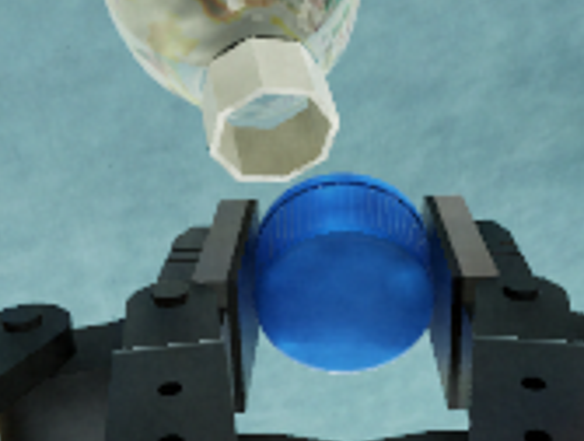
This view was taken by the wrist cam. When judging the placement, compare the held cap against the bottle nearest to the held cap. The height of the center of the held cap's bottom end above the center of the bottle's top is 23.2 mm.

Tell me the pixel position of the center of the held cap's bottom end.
(341, 247)

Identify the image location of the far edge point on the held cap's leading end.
(355, 313)

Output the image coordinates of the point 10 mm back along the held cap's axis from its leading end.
(343, 279)

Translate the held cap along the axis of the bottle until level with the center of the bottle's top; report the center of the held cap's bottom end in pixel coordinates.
(315, 158)

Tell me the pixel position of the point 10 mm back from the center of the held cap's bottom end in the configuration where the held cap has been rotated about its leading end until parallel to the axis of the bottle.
(354, 290)

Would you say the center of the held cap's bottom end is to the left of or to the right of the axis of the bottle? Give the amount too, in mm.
6 mm right

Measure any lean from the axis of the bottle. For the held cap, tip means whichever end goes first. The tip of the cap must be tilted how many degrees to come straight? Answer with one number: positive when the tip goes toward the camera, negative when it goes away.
+19°

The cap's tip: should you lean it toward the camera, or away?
toward

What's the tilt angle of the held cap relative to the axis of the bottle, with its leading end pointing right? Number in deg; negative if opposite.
8

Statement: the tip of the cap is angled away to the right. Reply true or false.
true

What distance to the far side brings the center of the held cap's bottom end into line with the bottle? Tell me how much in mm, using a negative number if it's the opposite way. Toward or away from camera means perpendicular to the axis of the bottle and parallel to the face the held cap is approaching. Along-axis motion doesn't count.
-8

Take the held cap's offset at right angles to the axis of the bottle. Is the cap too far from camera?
Yes
